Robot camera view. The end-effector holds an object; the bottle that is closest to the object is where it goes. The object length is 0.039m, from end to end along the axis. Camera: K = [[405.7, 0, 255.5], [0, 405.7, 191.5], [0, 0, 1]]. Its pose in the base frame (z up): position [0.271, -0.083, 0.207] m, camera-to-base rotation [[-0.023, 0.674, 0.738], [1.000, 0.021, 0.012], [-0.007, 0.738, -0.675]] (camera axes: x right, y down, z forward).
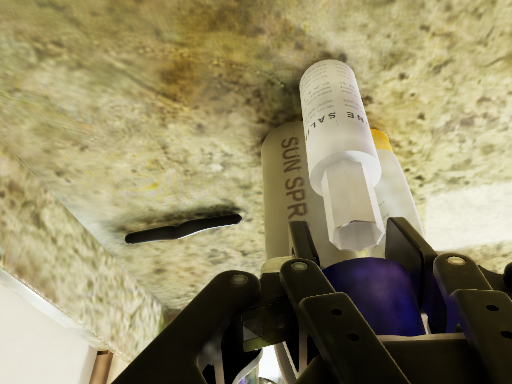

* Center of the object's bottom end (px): [359, 283]
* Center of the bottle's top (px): [356, 236]
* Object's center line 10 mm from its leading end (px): [364, 309]
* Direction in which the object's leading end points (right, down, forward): [-0.01, -0.73, 0.68]
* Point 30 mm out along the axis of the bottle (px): [369, 300]
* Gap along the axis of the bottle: 29.5 mm
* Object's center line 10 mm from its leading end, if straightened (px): [364, 309]
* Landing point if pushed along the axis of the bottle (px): [347, 219]

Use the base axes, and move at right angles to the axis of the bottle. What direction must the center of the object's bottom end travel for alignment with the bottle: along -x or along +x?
+x

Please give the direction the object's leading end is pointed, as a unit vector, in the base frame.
[0.01, -0.01, -1.00]

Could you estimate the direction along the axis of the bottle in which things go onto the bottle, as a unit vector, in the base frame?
[0.00, 0.00, -1.00]

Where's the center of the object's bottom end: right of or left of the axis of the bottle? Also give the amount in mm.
Left, 2.5 mm

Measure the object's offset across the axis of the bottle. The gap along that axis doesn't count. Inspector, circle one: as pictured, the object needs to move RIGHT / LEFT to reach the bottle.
Right

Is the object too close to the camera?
Yes.

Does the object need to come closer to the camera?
No.

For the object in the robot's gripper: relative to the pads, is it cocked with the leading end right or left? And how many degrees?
Right, 1°

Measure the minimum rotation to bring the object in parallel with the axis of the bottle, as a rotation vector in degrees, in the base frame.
[1, 1, 0]
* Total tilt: 1°
